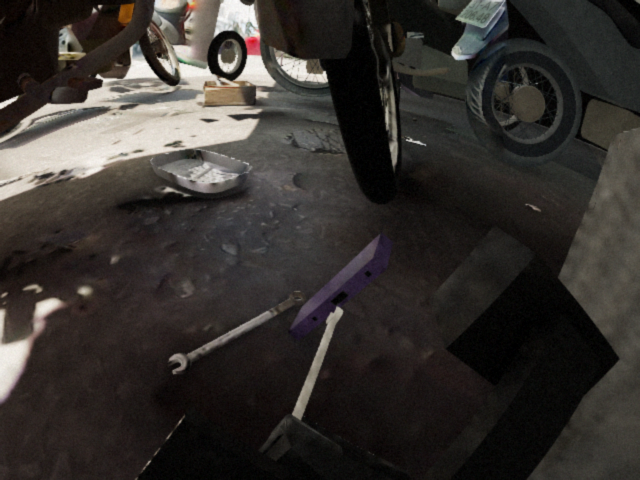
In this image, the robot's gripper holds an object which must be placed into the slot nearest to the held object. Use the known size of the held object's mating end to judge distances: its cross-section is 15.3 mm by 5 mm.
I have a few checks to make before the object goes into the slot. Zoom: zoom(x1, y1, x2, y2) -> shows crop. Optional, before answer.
zoom(310, 270, 410, 370)
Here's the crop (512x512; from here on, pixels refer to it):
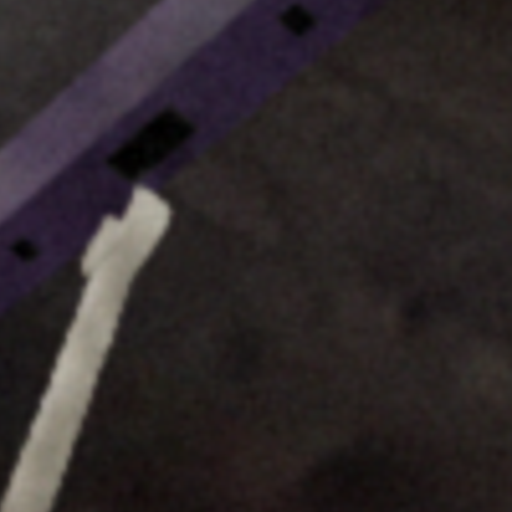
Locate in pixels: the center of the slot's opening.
[150, 145]
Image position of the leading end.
[136, 209]
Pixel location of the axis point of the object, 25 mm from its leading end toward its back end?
[98, 312]
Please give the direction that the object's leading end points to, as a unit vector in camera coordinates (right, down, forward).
[0.25, -0.38, 0.89]
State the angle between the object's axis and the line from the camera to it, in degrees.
37
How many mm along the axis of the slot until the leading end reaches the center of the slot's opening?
10.4 mm
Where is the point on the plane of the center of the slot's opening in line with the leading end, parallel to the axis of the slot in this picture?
[154, 165]
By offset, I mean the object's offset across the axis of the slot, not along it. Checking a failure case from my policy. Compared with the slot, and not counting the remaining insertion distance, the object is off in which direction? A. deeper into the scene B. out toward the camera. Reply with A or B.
A
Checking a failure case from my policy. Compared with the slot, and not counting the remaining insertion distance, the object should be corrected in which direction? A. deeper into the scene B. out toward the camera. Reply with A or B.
B
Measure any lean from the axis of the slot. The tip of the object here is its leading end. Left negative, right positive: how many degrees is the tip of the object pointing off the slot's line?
-2°
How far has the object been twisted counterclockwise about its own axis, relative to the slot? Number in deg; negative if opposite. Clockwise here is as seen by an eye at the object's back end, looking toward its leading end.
4
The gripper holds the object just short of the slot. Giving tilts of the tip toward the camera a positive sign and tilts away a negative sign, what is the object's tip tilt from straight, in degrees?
-7°
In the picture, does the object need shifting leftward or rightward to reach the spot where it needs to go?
It needs shifting leftward.
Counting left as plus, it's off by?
-1.8 mm
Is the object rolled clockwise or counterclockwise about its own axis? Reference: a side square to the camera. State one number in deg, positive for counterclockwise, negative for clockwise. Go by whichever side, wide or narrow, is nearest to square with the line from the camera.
-20
